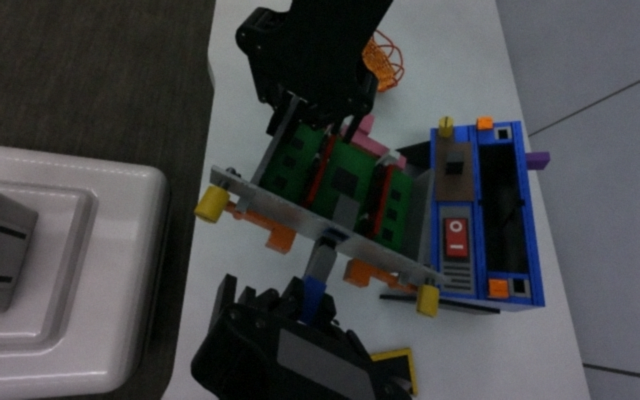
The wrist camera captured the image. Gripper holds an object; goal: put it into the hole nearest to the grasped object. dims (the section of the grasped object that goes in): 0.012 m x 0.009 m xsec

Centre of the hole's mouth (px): (336, 234)
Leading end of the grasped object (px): (328, 248)
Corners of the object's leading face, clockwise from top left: (319, 245), (324, 243), (338, 252), (333, 253)
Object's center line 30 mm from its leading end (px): (310, 290)
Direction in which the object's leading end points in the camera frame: [0.41, -0.80, 0.43]
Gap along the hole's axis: 12.2 mm
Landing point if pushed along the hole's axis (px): (334, 232)

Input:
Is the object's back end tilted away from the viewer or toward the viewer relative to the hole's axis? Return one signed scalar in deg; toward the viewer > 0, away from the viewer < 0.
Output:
-2.5

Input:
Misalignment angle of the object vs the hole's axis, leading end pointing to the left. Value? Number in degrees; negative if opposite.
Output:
-6.5

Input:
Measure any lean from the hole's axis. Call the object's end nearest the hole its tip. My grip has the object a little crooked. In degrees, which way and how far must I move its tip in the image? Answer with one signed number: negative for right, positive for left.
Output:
6.5°

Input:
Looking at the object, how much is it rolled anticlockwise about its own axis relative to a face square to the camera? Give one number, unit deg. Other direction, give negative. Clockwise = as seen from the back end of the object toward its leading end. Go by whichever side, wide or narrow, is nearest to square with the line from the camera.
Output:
-17.9

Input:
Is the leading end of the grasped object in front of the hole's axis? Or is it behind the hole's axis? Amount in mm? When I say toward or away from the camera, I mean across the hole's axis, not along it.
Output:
In front, 2.1 mm

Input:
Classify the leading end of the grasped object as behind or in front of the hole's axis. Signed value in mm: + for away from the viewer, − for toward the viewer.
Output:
-2.1
